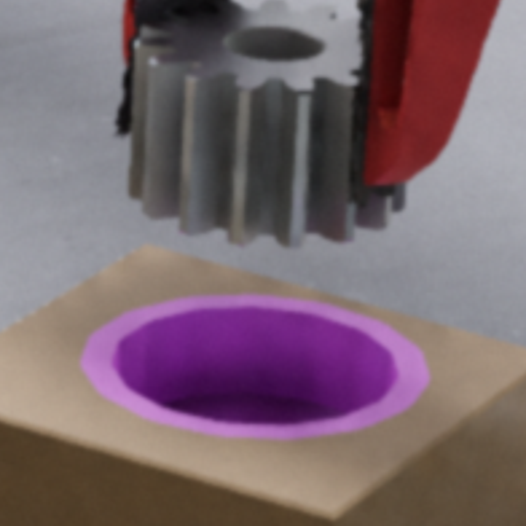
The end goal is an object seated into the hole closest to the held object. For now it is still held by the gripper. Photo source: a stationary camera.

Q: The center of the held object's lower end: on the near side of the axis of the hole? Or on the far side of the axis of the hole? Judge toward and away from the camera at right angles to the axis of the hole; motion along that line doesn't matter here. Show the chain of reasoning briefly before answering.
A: Leading end at (266, 197), hole at (255, 364)
Gap along the axis ≈ 24.9 mm
Pushed straight in, it lands at (258, 345)
Its miss has a component of 18.8 px to the far side
Scale that way ≈ 2.65 px/mm
Offset = 18.8 / 2.65 = 7.1 mm
So: Far side
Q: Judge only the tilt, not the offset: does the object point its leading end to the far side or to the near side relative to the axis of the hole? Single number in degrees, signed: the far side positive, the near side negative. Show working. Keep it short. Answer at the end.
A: If it were straight, the object would be seen about 68° from end-on
It's seen about 69° from end-on
Its back end leans 69 - 68 = 1° to the far side, so its leading end points to the near side
So: -1
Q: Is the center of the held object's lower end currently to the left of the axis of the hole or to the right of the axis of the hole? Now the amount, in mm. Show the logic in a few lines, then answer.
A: Leading end at (266, 197), hole at (255, 364)
Gap along the axis ≈ 24.9 mm
Pushed straight in, it lands at (258, 345)
Its miss has a component of 2.4 px right
Scale that way ≈ 6.47 px/mm
Offset = 2.4 / 6.47 = 0.4 mm
So: Right, 0.4 mm
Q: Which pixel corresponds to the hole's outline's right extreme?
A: (398, 371)
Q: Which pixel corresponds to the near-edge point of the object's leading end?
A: (263, 248)
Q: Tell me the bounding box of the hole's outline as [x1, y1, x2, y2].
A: [111, 306, 396, 424]
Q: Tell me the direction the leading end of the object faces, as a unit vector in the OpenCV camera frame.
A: [-0.04, 0.91, 0.41]
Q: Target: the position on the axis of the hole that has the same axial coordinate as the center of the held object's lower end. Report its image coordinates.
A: (262, 215)
